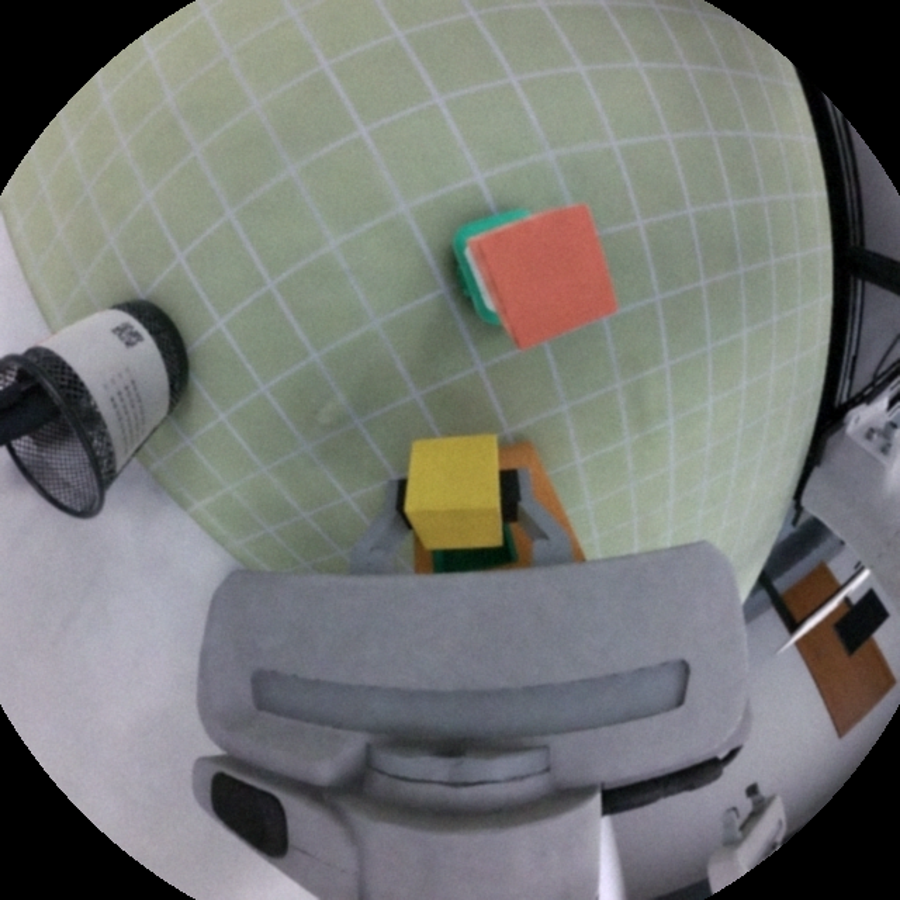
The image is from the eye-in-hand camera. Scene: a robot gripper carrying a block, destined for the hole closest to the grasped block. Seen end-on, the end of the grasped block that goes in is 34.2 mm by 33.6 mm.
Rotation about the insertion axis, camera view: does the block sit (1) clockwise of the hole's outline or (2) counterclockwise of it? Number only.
1
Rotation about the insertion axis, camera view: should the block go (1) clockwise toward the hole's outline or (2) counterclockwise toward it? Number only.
2
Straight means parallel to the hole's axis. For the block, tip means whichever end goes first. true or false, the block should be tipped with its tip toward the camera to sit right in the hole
true
